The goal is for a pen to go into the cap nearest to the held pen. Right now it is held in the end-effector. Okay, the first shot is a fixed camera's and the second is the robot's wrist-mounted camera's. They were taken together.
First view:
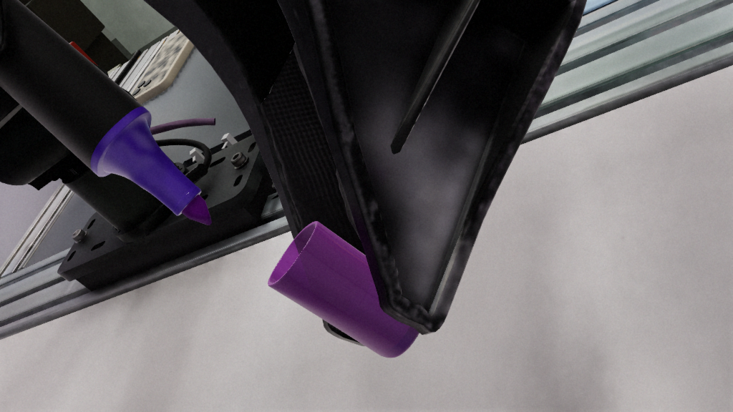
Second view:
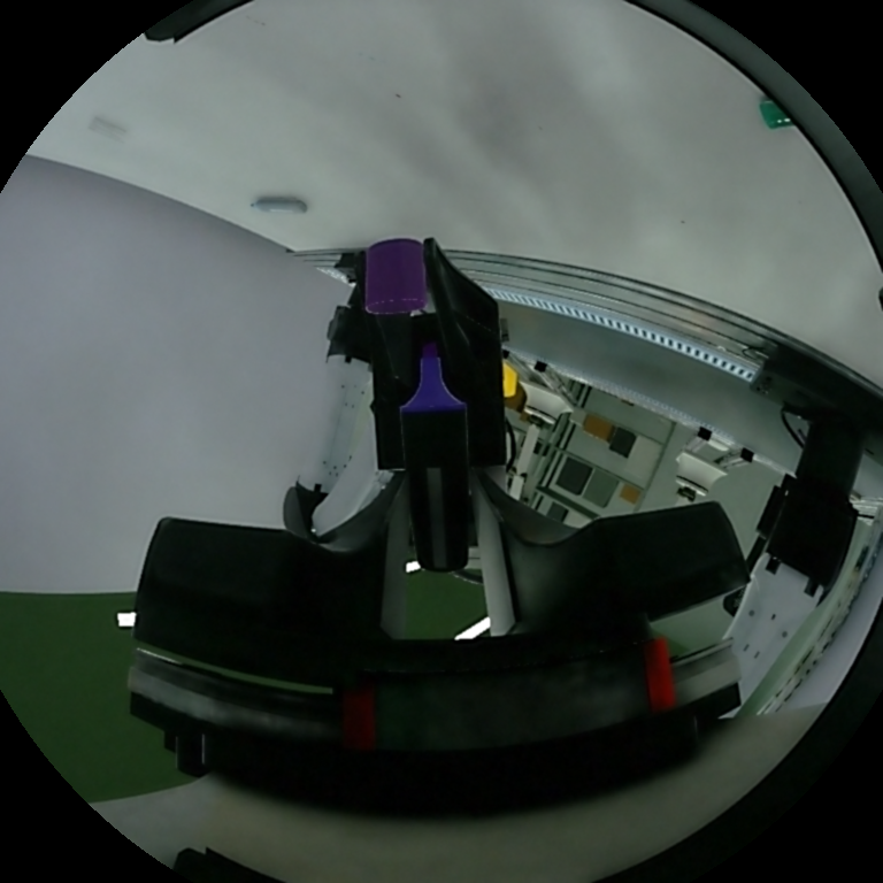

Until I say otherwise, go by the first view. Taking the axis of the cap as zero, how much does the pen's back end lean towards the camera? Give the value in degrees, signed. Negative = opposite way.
-1

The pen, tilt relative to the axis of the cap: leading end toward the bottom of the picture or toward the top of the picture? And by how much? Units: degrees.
down, 8°

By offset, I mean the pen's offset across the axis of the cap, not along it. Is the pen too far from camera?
Yes
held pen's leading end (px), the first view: [211, 222]
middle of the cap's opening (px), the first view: [291, 253]
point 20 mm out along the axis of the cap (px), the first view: [213, 201]
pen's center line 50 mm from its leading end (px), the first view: [40, 72]
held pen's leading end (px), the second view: [429, 342]
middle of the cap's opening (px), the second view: [396, 306]
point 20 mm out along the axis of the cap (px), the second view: [397, 350]
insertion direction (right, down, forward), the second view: [-0.05, -1.00, -0.03]
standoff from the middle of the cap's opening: 17.9 mm
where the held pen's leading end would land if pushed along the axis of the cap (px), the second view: [427, 302]
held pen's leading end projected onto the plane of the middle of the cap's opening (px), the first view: [276, 265]

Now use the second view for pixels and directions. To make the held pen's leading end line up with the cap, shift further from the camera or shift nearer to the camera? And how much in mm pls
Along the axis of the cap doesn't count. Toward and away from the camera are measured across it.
further, 3.7 mm

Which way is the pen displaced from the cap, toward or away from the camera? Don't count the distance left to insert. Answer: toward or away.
toward

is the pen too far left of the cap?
no
